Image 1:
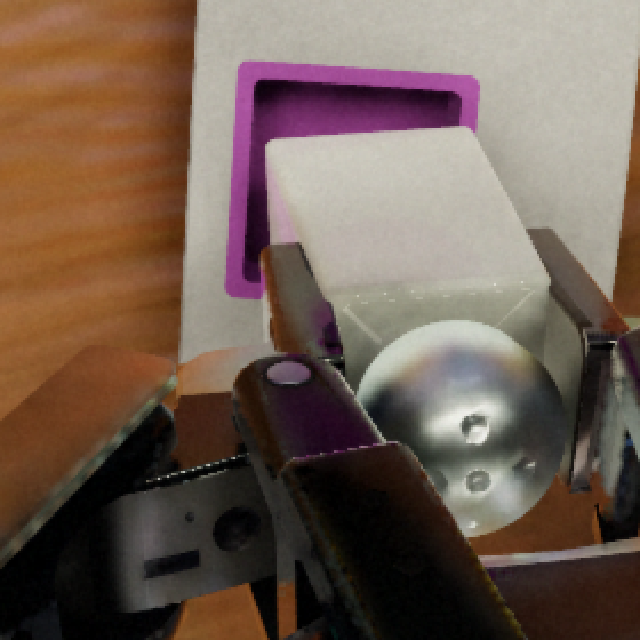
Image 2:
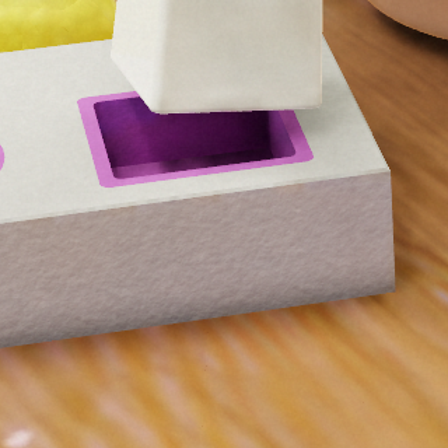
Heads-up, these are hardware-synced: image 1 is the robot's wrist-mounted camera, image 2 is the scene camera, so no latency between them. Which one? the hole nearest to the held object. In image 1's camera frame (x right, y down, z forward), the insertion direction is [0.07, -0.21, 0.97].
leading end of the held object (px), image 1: (371,229)
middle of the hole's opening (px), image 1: (351,188)
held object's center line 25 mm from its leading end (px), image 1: (397,289)
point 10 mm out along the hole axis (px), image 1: (355,199)
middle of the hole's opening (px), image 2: (192,128)
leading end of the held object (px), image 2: (214,83)
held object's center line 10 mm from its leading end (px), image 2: (217,36)
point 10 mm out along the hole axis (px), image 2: (188,83)
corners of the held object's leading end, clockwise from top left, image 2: (108,58), (271,54), (323,109), (152,115)
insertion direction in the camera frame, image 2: [0.04, 0.86, 0.51]
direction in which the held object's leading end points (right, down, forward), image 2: [-0.09, 0.91, 0.40]
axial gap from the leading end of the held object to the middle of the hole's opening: 7.6 mm
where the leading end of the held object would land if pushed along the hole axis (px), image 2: (217,118)
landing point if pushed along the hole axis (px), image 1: (368,220)
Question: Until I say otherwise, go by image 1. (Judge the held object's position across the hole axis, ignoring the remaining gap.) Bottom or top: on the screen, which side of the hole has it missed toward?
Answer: bottom
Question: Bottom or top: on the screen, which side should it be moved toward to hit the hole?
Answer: top
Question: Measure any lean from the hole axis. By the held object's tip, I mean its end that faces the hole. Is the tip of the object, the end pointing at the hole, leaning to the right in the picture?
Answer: No
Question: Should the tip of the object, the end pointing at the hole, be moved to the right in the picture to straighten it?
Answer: Yes
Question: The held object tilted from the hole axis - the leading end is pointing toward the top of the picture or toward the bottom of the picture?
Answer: up
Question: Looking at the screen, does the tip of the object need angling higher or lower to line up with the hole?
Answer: Lower
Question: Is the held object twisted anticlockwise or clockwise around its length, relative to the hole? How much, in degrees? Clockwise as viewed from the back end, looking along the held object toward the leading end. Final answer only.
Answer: 6.9° anticlockwise
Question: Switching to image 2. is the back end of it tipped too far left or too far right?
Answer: right
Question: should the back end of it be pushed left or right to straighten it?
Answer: left
